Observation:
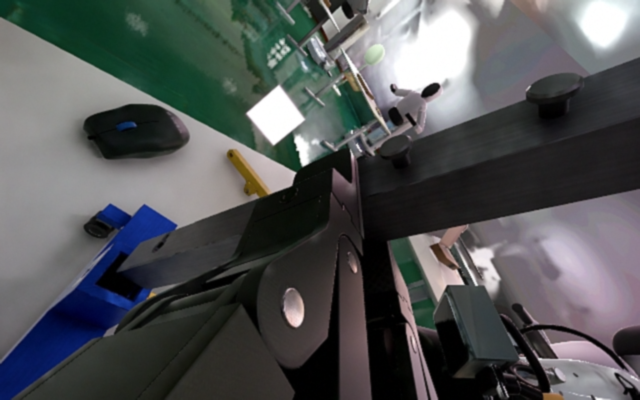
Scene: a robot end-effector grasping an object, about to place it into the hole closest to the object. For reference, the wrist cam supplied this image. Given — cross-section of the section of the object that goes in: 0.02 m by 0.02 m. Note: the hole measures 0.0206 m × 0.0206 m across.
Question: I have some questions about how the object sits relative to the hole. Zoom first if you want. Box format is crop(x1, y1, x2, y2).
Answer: crop(50, 170, 220, 340)
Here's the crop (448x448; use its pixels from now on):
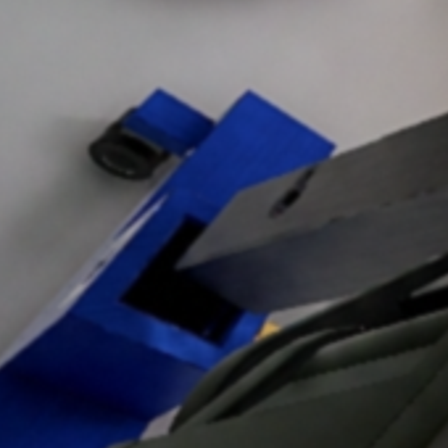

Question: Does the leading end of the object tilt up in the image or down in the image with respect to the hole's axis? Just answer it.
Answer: Up

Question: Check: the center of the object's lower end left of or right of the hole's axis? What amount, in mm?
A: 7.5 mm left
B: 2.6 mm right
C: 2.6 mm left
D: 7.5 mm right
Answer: B

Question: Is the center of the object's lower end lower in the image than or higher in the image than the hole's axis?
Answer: Higher

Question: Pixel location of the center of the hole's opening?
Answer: [203, 279]

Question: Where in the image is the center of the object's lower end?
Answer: [247, 252]

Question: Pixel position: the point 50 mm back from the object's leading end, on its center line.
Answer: [394, 210]

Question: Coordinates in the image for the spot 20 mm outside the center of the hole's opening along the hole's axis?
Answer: [246, 248]

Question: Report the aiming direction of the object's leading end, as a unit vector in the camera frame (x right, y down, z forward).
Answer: [-0.85, 0.27, 0.44]

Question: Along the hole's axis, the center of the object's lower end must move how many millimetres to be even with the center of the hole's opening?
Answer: 11.3 mm

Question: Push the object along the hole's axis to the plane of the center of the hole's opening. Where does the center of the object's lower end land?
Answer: [223, 269]

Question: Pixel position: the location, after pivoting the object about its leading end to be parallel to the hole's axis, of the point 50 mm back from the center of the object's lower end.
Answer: [376, 163]
